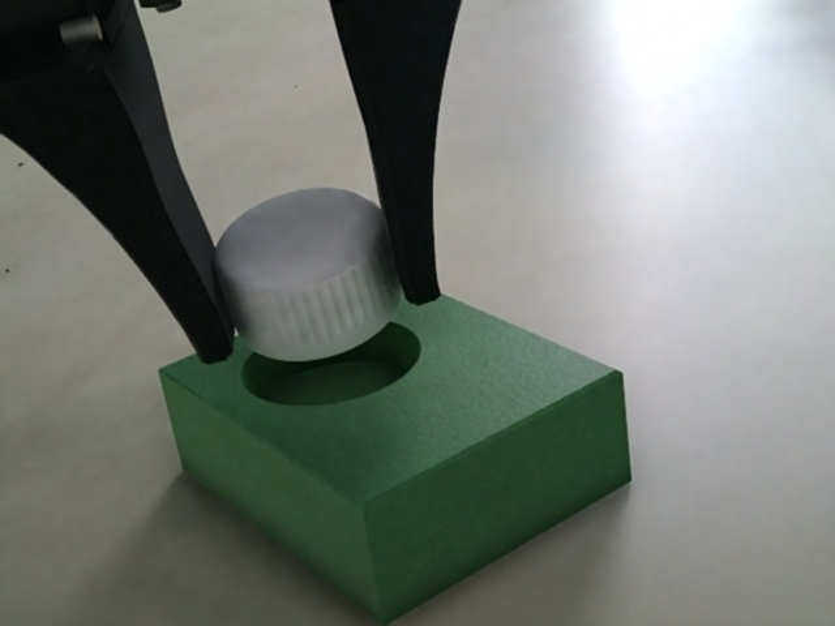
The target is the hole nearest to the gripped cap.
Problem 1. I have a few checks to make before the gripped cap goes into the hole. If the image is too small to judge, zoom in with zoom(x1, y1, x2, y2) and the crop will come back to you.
zoom(220, 150, 540, 470)
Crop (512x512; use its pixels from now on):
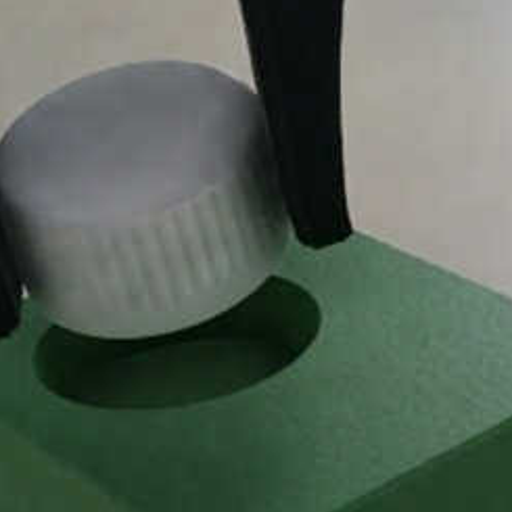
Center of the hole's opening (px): [176, 335]
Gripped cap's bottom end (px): [158, 247]
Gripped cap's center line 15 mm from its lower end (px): [130, 156]
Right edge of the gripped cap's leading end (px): [291, 213]
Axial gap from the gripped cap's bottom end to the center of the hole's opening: 9.8 mm
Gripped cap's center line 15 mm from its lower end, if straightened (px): [138, 142]
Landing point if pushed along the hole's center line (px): [170, 314]
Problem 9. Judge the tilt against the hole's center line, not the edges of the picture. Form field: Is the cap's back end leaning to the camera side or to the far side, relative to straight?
The back end leans 12.5° to the camera side.
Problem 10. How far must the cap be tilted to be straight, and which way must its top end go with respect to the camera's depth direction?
12.5 degrees, top end away from the camera
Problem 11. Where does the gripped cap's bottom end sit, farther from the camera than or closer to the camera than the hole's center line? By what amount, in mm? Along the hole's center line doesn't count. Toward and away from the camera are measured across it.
Farther, 6.5 mm
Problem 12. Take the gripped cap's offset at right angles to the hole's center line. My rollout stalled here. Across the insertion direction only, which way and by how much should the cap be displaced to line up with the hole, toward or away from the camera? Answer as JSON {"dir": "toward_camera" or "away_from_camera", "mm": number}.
{"dir": "toward_camera", "mm": 6.5}
